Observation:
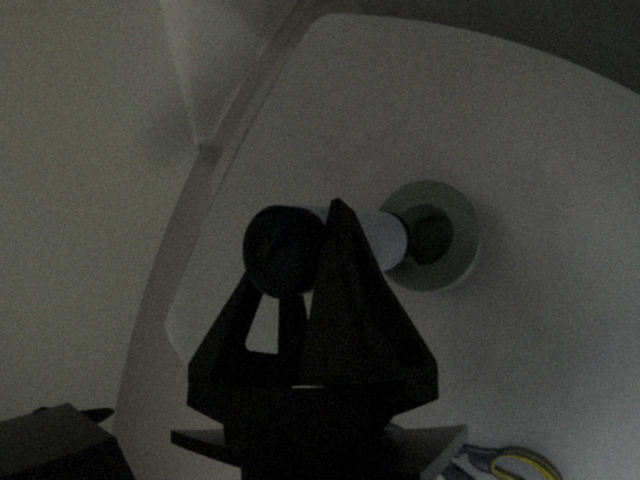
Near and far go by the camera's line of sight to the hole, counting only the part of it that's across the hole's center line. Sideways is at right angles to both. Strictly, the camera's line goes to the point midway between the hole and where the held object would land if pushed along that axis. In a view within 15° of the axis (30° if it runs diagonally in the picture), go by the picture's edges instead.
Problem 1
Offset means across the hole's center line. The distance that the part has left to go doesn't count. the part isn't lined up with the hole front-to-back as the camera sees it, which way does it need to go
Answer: forward, toward the camera

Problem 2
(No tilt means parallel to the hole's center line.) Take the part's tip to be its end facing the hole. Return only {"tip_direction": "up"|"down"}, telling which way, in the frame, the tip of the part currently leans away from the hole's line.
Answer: {"tip_direction": "up"}

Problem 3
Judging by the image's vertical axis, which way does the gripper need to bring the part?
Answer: Up

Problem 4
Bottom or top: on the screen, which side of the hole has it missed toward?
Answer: bottom

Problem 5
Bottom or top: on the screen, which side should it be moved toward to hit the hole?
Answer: top

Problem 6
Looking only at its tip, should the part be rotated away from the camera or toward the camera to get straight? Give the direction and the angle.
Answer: Toward the camera, 6°
